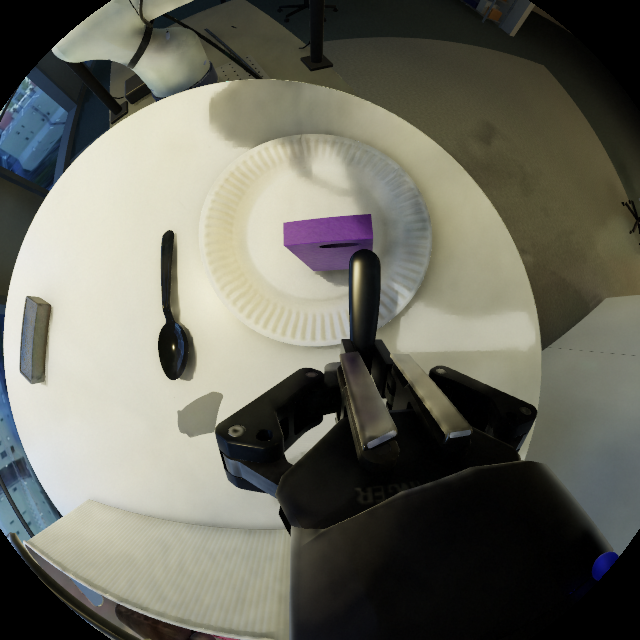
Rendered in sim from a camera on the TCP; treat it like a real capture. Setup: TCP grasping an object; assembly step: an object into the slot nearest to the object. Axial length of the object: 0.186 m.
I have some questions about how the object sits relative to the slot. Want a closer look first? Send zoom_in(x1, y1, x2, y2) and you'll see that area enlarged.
zoom_in(320, 210, 480, 370)
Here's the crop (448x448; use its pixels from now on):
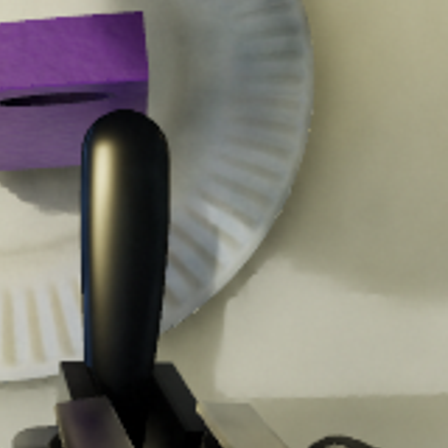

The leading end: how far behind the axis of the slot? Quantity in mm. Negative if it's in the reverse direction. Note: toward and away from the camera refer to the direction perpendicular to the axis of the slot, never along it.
3

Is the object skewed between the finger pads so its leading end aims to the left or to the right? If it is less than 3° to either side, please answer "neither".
neither

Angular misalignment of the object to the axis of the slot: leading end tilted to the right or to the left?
Right

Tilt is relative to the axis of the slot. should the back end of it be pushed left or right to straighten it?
right
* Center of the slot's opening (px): (52, 99)
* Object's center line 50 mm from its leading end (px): (121, 330)
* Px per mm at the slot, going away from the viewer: 1.3
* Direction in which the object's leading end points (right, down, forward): [0.03, -1.00, -0.01]
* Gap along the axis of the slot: 3 mm
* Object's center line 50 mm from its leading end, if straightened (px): (136, 330)
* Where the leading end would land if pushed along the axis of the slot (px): (123, 99)
